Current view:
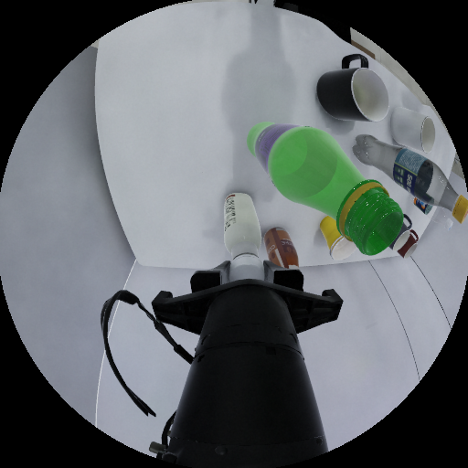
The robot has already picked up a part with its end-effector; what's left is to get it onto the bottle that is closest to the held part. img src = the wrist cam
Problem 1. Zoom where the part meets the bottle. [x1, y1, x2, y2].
[200, 190, 300, 290]
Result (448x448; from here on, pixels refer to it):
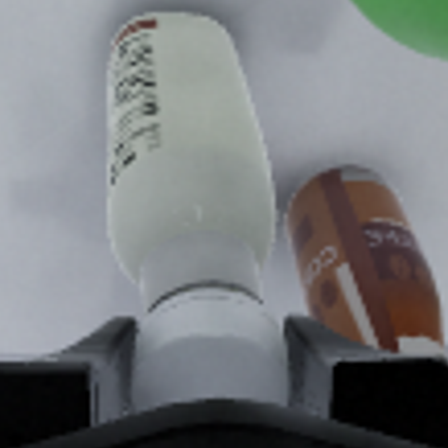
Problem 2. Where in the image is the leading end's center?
(210,353)
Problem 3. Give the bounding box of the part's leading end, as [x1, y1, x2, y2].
[134, 289, 286, 411]
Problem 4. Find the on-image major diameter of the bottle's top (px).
123 px
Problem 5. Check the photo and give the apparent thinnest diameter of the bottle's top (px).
79 px
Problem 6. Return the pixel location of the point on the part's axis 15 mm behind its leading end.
(210,390)
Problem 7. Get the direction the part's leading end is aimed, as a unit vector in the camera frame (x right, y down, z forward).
[0.06, -0.41, 0.91]
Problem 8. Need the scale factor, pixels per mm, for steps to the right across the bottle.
3.7
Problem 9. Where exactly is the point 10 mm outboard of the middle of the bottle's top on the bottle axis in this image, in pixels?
(209,352)
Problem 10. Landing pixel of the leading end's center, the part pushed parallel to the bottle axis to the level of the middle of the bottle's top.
(205,314)
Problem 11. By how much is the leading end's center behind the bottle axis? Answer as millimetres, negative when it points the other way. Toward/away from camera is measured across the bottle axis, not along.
-4
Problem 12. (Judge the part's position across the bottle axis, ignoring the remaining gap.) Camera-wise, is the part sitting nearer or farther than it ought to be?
nearer
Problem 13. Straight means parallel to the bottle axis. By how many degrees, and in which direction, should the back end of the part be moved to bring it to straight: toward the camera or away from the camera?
16°, away from the camera
